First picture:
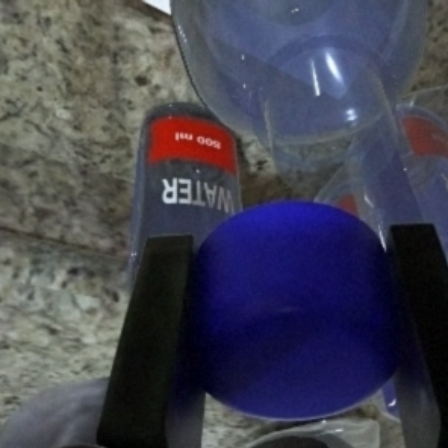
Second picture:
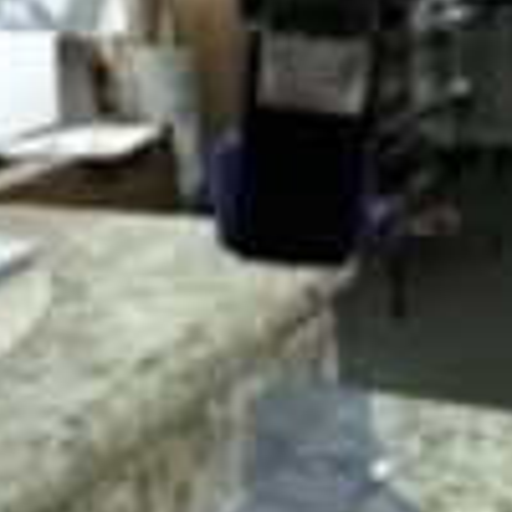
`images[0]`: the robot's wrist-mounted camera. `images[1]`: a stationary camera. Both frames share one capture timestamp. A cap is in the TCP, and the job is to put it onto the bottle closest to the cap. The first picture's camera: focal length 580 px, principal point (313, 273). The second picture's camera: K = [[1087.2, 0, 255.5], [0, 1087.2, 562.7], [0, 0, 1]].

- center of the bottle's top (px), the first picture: (334, 148)
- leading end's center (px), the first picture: (291, 272)
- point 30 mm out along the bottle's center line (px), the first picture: (364, 263)
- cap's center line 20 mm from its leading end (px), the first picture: (297, 379)
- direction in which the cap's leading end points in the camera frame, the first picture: [-0.07, -0.74, 0.67]
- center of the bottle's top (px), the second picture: (308, 404)
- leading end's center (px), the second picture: (295, 237)
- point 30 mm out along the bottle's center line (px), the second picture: (296, 259)
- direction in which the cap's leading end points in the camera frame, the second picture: [0.07, 0.87, 0.49]
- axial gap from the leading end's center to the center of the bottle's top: 30 mm
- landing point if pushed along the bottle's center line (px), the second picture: (306, 379)
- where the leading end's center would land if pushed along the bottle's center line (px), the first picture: (273, 153)

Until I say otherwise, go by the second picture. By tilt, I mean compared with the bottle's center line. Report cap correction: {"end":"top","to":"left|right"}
{"end":"top","to":"left"}

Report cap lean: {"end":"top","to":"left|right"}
{"end":"top","to":"right"}

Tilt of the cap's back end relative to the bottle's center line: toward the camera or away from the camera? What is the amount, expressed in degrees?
away, 4.3 degrees

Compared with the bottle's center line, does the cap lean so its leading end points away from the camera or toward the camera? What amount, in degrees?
toward, 4.3 degrees

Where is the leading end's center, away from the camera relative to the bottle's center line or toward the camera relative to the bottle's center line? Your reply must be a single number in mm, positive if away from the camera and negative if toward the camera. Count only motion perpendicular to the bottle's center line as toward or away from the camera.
+12

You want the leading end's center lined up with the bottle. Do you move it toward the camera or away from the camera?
toward
